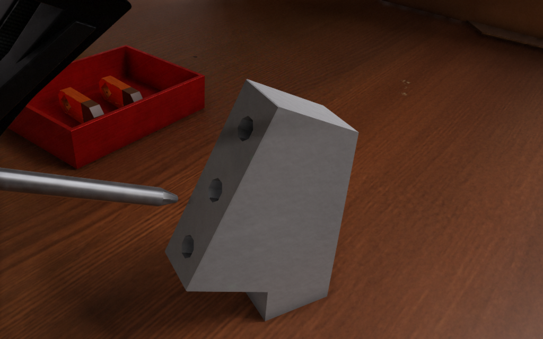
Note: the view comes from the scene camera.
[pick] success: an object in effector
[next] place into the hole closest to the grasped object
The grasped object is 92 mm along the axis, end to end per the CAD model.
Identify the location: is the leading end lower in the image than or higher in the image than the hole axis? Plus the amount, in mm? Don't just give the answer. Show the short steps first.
Leading end at (176, 199), hole at (215, 190)
Gap along the axis ≈ 12.7 mm
Pushed straight in, it lands at (205, 203)
Its miss has a component of 14.3 px toward the bottom of the picture
Scale that way ≈ 2.59 px/mm
Offset = 14.3 / 2.59 = 5.5 mm
Final answer: lower, 5.5 mm
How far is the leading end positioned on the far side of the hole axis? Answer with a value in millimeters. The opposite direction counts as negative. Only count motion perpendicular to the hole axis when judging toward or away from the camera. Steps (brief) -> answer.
Leading end at (176, 199), hole at (215, 190)
Gap along the axis ≈ 12.7 mm
Pushed straight in, it lands at (205, 203)
Its miss has a component of 7.6 px further from the camera
Scale that way ≈ 1.43 px/mm
Offset = 7.6 / 1.43 = 5.3 mm
Final answer: 5.3
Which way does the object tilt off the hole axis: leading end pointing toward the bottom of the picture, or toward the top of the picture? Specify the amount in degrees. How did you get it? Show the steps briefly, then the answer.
Leading end at (176, 199)
50 mm back along its center line: (36, 183)
If it were straight, that would be at (36, 179)
The difference has a component of 4.2 px toward the bottom of the picture
At about 3.22 px/mm, that's 4.2 / 3.22 = 1.3 mm
Its rear end leans asin(1.3 / 50) = 1° that way, so its leading end points toward the top of the picture
Final answer: up, 1°
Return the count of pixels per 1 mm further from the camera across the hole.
1.5
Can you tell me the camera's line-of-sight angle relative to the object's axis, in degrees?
60°
